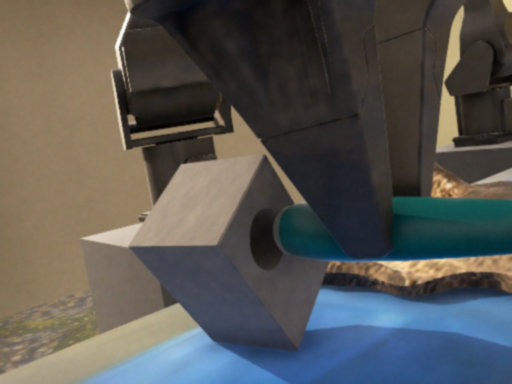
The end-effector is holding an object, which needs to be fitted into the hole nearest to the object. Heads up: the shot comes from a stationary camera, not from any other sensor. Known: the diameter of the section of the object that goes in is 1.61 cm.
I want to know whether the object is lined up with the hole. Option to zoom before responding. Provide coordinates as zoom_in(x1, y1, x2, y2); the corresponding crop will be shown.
zoom_in(190, 74, 500, 384)
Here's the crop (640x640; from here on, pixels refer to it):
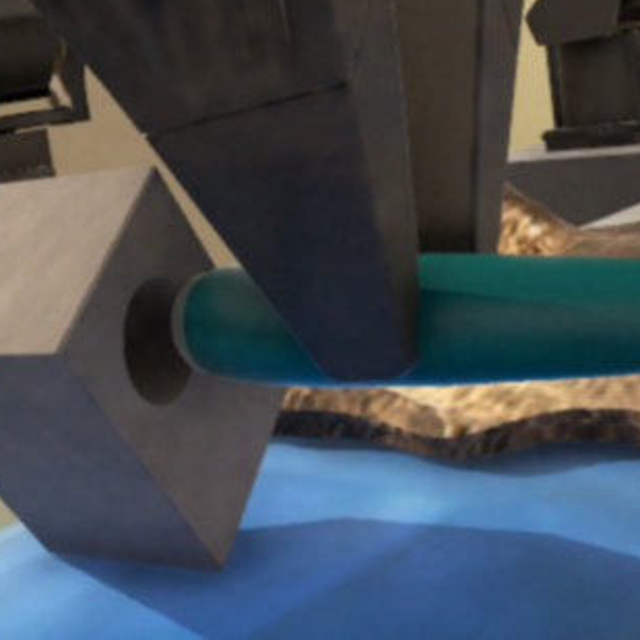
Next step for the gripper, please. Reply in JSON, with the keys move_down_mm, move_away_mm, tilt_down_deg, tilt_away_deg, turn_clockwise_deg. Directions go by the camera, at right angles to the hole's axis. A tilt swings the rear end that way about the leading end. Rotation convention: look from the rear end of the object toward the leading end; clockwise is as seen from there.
{"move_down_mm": 2.3, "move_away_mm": -4.4, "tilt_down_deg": -1, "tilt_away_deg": 7, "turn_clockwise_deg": 0}
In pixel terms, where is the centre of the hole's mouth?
[160, 341]
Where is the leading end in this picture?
[195, 323]
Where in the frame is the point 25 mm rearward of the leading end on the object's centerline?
[354, 320]
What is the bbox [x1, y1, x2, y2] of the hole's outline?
[122, 276, 194, 406]
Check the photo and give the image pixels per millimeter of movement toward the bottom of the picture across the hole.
7.4
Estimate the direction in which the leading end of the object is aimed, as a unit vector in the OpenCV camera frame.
[-0.74, 0.06, 0.67]
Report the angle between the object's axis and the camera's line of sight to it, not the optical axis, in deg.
51
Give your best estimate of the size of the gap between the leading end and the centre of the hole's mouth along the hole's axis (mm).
3
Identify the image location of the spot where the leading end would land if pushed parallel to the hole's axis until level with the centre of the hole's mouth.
[177, 323]
